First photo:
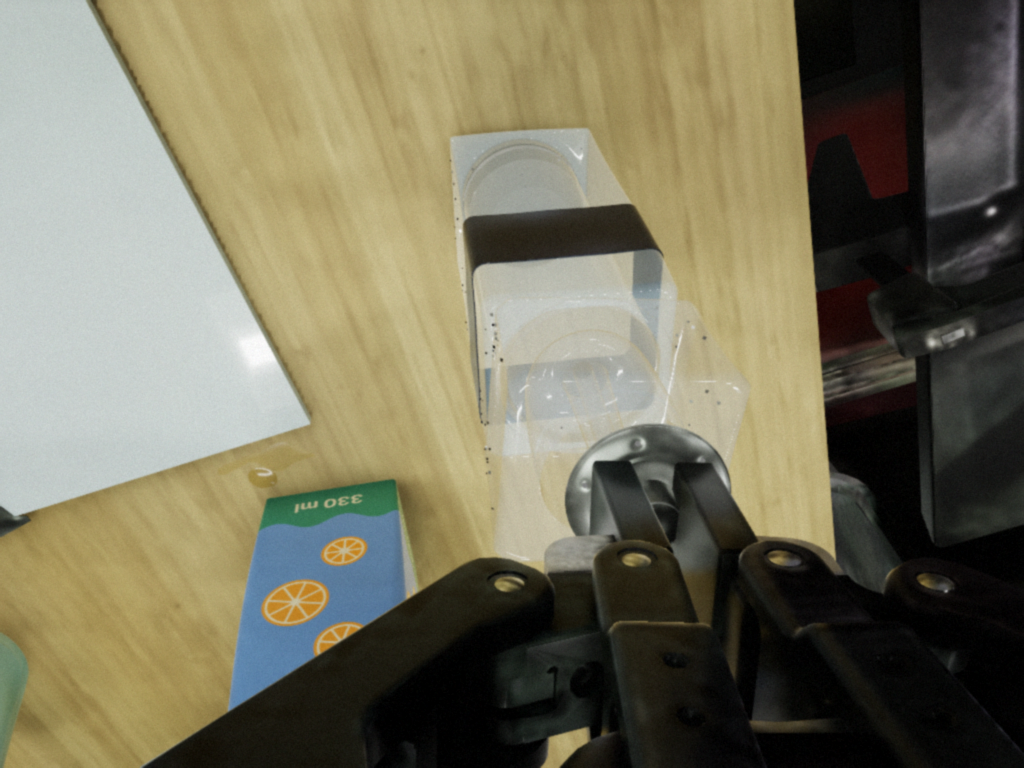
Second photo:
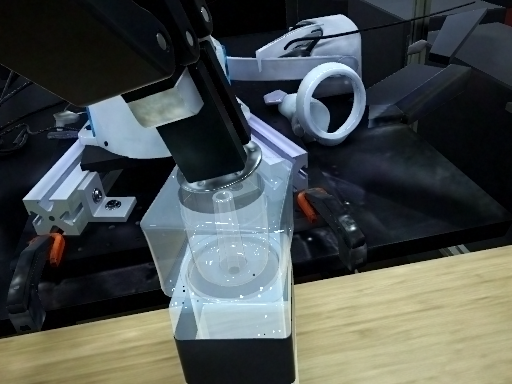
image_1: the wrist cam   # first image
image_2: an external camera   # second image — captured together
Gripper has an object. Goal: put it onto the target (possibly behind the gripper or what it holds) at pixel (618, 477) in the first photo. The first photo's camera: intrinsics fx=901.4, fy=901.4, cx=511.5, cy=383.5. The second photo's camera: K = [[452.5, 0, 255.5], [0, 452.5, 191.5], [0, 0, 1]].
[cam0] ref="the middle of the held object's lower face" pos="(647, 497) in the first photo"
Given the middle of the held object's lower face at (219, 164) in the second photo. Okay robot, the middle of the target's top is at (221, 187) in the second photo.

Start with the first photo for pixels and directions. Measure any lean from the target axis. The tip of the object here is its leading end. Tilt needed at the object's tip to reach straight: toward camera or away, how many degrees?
Toward, 10°

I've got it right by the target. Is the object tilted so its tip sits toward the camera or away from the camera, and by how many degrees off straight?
Tip away from the camera, 10°

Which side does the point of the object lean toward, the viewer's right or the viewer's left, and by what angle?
The viewer's right, 2°

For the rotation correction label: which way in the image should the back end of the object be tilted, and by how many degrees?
Right, 2°
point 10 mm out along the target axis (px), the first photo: (630, 510)
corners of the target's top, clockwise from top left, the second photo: (179, 156), (292, 156), (277, 229), (135, 224)
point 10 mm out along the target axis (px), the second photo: (217, 163)
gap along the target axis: 0.7 cm
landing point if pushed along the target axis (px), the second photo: (222, 181)
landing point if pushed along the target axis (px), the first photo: (639, 474)
